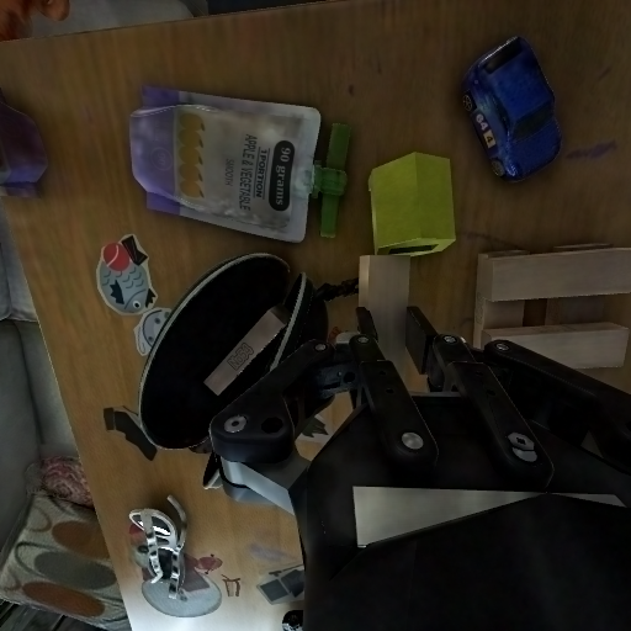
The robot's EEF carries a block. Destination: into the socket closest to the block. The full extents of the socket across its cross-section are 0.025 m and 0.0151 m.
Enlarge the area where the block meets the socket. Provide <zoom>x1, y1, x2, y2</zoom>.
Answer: <zoom>290, 210, 460, 380</zoom>
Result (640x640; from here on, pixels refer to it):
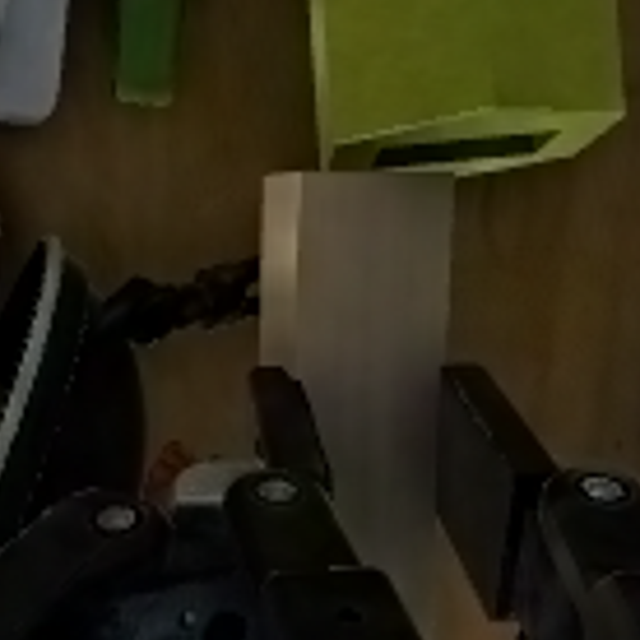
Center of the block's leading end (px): [356, 173]
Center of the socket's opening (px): [460, 151]
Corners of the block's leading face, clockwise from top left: [262, 175], [299, 170], [455, 171], [407, 175]
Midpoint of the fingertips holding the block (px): [359, 421]
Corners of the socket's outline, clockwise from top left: [381, 147], [562, 130], [533, 154], [369, 169]
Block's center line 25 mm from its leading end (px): [350, 340]
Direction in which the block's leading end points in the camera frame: [0.00, -0.99, -0.16]
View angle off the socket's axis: 78°
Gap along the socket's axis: 2.7 mm
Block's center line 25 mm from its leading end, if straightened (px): [368, 341]
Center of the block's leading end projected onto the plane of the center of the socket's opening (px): [355, 155]
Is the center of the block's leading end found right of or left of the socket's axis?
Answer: Left
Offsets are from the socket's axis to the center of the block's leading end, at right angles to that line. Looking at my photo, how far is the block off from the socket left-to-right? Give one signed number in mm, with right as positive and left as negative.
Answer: -15.1 mm
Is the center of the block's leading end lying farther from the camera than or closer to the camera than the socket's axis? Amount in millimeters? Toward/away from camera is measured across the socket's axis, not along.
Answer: Hard to tell from this view: probably between 14.0 mm closer and 0.0 mm. I'd look again from closer, or from another side.
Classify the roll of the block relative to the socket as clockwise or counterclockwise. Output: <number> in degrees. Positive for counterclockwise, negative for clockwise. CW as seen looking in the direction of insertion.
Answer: -20
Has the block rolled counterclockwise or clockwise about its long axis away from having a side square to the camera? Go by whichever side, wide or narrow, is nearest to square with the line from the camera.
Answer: Clockwise
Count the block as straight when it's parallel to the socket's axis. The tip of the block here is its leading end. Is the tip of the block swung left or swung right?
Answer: It's swung right.
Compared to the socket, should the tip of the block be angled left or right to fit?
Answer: Left.
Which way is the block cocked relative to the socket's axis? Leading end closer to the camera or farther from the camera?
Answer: Closer
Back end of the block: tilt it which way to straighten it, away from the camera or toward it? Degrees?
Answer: Toward the camera, 9°
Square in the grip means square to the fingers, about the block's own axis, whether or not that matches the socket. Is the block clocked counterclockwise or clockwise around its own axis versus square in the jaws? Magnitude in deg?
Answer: 15° clockwise
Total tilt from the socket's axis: 11°
